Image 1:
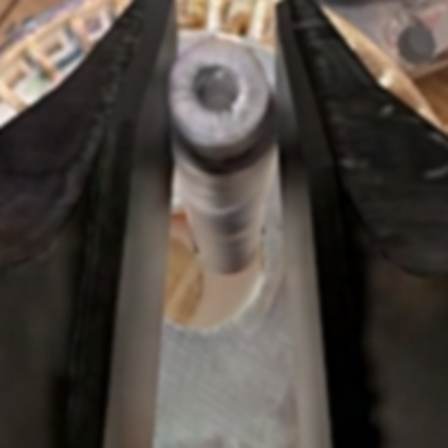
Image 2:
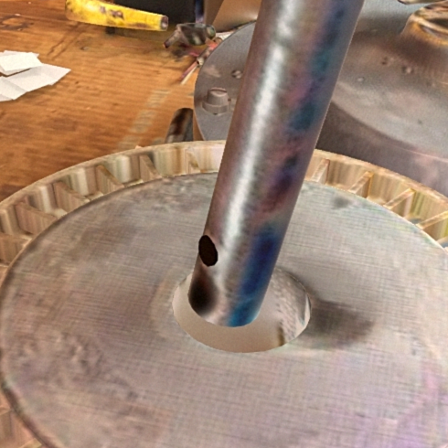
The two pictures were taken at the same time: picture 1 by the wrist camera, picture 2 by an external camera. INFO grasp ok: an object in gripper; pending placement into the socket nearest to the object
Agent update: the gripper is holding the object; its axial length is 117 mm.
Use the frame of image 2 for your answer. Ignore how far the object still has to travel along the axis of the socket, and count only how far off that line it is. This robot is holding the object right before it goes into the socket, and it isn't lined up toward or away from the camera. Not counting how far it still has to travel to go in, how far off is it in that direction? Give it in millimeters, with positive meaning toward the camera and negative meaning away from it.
+4.6 mm
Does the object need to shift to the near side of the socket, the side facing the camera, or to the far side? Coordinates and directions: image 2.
far
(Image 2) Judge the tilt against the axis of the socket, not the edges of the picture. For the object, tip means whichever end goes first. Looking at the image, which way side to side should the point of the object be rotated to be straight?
Right
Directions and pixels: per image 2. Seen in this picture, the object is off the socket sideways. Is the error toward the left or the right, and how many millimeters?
Toward the left, 3.5 mm
